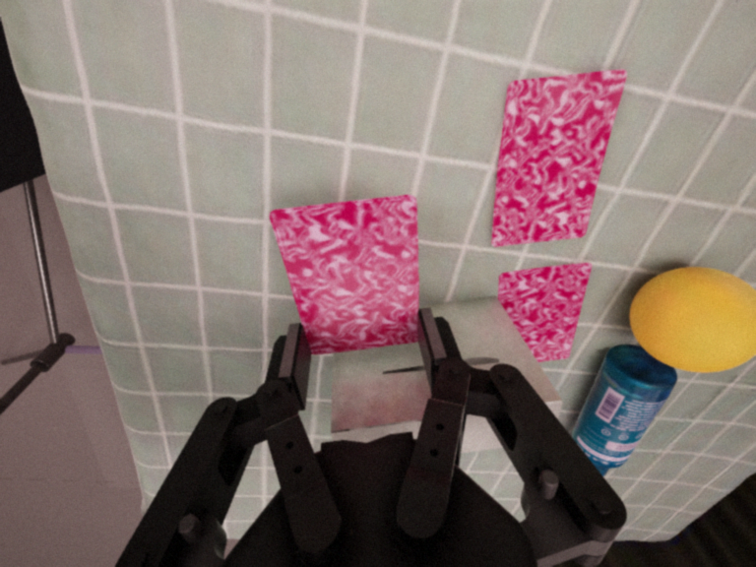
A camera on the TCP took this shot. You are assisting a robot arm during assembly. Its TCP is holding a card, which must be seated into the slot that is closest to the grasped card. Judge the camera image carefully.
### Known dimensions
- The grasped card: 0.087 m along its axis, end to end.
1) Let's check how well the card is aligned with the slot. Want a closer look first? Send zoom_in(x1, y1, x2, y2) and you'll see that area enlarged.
zoom_in(180, 0, 610, 430)
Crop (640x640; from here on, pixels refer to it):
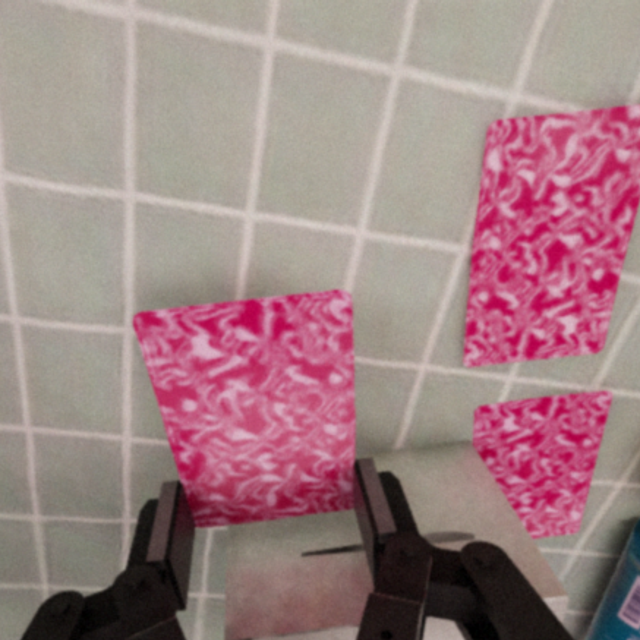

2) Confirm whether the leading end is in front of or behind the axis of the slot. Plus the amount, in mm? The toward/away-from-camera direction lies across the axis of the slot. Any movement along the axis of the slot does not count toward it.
behind, 3.6 mm

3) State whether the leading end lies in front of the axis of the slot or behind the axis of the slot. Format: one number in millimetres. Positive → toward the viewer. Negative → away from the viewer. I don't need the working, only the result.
-3.6

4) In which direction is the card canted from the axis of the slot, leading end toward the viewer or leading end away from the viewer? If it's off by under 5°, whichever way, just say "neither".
away

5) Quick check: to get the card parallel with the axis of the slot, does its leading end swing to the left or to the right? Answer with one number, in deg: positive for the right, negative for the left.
+1
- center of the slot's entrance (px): (386, 542)
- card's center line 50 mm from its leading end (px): (259, 412)
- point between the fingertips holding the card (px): (271, 494)
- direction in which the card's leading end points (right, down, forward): [0.07, 0.75, 0.65]
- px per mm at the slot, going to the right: 2.8
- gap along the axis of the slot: 11.7 mm
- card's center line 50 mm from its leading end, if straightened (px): (257, 400)
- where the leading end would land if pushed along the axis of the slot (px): (279, 542)
